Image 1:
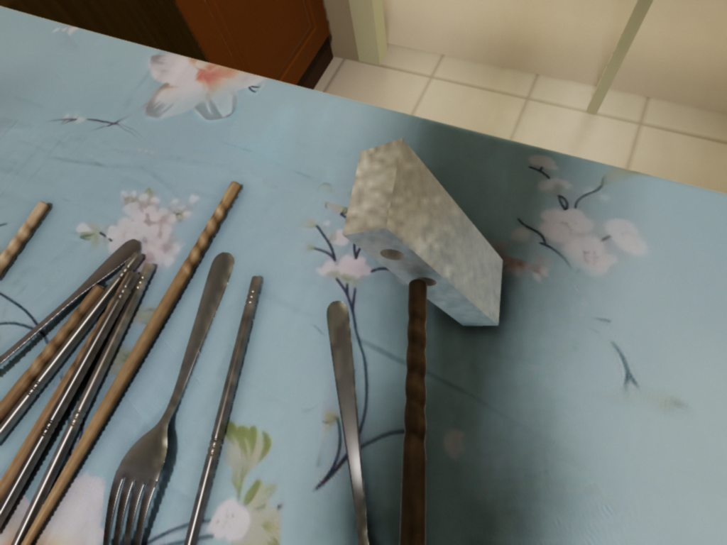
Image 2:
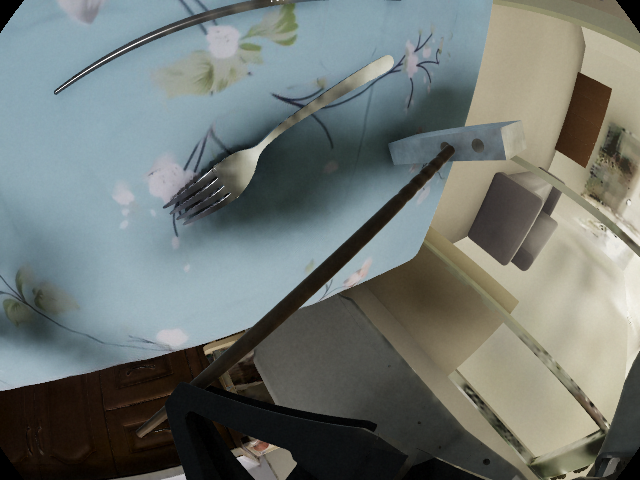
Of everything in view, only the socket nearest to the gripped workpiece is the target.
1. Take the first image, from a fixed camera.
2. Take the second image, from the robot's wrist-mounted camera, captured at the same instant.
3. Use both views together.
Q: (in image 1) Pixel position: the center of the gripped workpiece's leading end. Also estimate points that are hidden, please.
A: (417, 283)
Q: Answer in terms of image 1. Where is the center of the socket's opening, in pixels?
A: (425, 281)
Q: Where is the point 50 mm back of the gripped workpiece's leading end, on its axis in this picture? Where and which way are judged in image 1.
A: (415, 400)
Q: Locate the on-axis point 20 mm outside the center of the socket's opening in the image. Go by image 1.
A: (419, 325)
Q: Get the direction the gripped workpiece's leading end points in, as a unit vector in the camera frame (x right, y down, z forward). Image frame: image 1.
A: [0.09, -0.82, 0.56]
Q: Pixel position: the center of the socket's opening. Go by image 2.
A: (445, 148)
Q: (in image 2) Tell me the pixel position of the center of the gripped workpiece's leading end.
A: (450, 149)
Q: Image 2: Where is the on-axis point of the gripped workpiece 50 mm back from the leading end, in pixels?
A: (414, 185)
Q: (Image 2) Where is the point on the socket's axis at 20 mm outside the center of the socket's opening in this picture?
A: (428, 155)
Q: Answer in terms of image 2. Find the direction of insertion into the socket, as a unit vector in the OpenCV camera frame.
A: [0.85, -0.43, 0.30]
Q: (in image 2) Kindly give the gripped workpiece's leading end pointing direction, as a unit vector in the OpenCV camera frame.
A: [0.71, -0.62, 0.34]
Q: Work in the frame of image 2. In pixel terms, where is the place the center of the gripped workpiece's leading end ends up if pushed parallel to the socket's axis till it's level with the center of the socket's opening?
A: (453, 148)
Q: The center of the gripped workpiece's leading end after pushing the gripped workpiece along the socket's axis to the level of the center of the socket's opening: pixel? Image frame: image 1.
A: (418, 275)
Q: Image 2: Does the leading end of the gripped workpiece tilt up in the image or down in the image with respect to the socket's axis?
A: up
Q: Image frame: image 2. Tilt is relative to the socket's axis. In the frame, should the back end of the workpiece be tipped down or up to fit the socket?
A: up
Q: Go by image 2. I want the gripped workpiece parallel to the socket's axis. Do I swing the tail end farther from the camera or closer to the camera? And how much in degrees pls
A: farther, 5°
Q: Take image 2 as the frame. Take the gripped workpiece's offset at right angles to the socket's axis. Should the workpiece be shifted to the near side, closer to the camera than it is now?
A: No
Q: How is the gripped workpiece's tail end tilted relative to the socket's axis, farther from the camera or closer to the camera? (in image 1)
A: closer
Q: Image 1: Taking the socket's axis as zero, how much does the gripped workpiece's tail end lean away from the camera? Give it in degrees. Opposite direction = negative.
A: -12
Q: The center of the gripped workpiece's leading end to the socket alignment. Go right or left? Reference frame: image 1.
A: right
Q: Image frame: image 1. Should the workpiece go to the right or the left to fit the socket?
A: It should go to the right.
